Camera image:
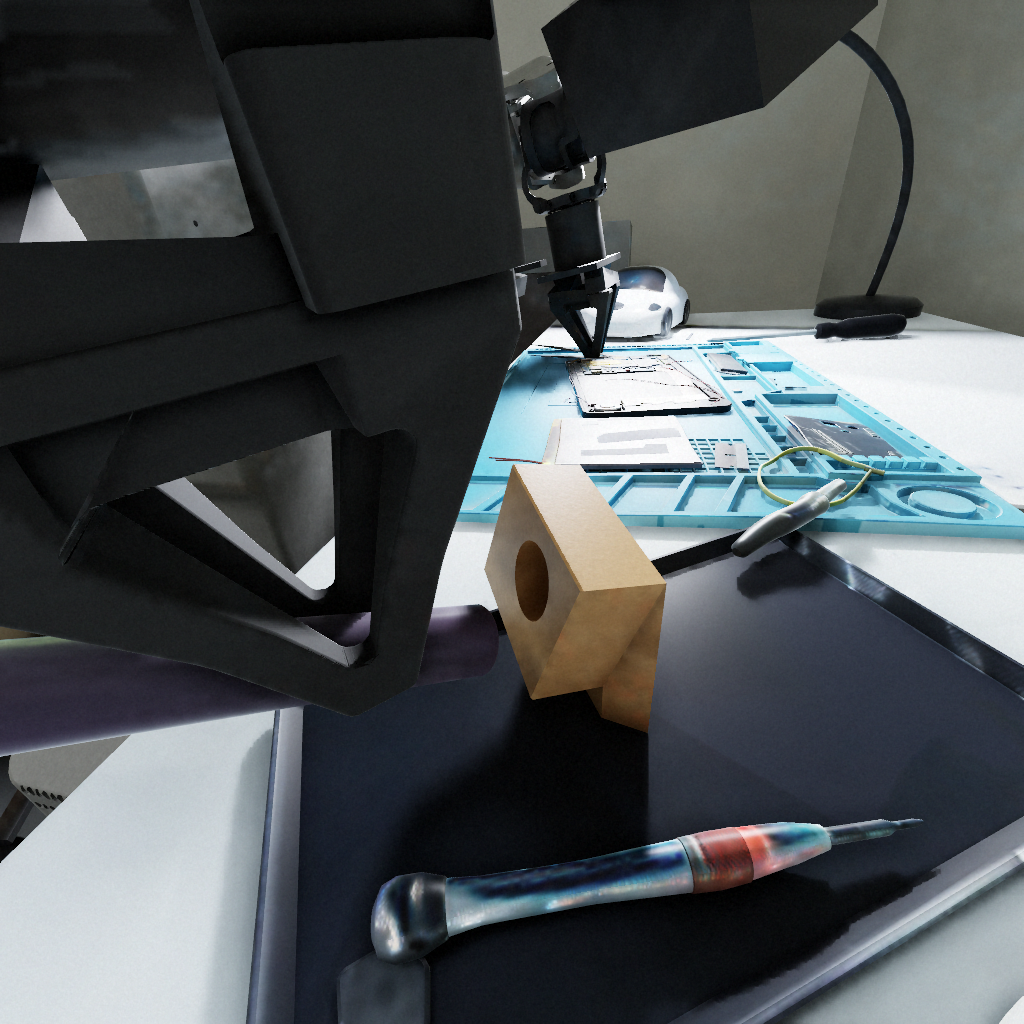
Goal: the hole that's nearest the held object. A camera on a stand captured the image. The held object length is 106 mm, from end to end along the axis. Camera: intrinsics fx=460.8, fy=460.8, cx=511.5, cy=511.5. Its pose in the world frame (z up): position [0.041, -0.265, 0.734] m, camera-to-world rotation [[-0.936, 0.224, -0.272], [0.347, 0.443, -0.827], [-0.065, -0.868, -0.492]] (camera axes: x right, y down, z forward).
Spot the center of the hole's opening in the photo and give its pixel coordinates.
(530, 581)
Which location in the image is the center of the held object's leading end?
(482, 640)
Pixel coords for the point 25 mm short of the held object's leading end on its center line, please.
(382, 652)
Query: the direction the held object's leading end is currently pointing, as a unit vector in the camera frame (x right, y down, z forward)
[0.85, 0.04, 0.53]
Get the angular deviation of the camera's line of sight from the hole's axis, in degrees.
65.9
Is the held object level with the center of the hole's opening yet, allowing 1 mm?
No
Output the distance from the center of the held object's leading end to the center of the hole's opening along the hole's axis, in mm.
12.7
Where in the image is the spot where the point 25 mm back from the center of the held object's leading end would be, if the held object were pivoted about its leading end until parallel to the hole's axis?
(378, 653)
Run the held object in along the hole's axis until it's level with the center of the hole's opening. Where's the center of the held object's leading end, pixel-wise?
(529, 633)
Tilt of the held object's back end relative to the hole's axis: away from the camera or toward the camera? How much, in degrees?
10.1° toward
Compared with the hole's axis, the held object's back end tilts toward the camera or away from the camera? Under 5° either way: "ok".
Toward
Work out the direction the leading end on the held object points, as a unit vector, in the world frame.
[-0.93, -0.13, -0.35]
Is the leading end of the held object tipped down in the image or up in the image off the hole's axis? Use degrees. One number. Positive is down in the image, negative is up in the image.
+0.8
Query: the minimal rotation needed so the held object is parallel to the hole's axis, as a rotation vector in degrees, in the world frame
[2, 7, -7]
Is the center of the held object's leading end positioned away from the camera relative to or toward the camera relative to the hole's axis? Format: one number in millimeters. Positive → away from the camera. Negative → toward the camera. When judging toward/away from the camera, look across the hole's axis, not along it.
+4.5
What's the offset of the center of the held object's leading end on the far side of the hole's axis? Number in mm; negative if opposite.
+4.5
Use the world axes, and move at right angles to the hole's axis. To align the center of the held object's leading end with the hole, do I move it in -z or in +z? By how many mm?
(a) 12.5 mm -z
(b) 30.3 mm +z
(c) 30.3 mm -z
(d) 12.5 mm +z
d
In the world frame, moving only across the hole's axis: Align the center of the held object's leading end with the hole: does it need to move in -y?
Yes
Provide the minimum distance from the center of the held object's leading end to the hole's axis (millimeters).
13.7
